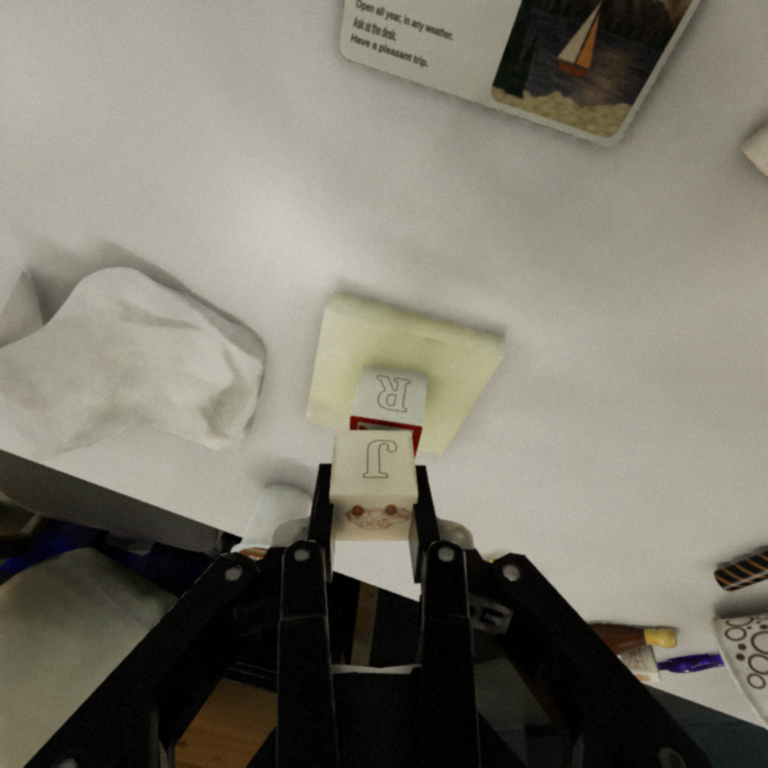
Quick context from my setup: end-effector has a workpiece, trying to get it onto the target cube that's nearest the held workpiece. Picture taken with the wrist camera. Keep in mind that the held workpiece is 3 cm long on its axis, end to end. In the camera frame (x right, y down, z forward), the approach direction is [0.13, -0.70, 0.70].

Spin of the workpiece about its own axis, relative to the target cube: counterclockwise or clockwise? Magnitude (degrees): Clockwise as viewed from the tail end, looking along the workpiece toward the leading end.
Counterclockwise, 2.7°

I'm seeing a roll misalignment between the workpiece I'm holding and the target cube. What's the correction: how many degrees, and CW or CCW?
2.7° CW

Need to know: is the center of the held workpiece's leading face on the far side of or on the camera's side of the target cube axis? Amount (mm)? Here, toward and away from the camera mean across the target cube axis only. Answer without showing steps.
Far side, 0.5 mm

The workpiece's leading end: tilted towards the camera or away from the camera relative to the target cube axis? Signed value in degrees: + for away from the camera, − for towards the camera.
+6.9

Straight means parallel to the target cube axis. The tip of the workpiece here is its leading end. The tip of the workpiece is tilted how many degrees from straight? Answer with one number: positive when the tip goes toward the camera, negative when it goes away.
-6.9°

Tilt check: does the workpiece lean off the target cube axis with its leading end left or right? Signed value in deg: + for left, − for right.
+8.5

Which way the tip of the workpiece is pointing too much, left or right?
It points too much to the left.

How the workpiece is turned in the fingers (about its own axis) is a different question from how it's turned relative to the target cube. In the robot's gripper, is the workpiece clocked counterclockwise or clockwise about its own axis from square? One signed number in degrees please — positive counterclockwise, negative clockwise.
+0.4
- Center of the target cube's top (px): (383, 442)
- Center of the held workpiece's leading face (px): (372, 454)
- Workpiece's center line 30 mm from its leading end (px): (372, 517)
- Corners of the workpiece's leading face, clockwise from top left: (334, 428), (411, 429), (405, 476), (336, 476)
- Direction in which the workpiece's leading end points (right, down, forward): [-0.03, -0.63, 0.78]
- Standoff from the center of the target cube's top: 6.2 mm
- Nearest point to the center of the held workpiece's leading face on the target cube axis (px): (381, 455)
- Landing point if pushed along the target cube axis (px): (374, 442)
